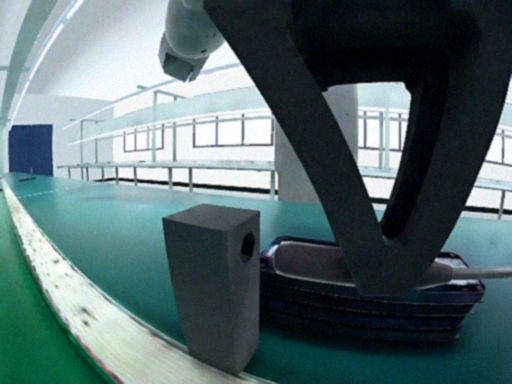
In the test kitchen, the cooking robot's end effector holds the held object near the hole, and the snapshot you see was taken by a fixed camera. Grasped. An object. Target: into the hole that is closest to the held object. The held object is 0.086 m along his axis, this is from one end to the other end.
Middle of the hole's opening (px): (248, 247)
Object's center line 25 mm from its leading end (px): (362, 268)
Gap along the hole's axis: 12.5 mm
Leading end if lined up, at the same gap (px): (282, 254)
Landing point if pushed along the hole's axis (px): (238, 249)

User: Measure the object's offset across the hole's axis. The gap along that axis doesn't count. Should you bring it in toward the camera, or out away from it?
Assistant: Out away from it

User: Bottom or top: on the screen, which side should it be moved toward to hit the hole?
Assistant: top
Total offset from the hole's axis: 7.2 mm
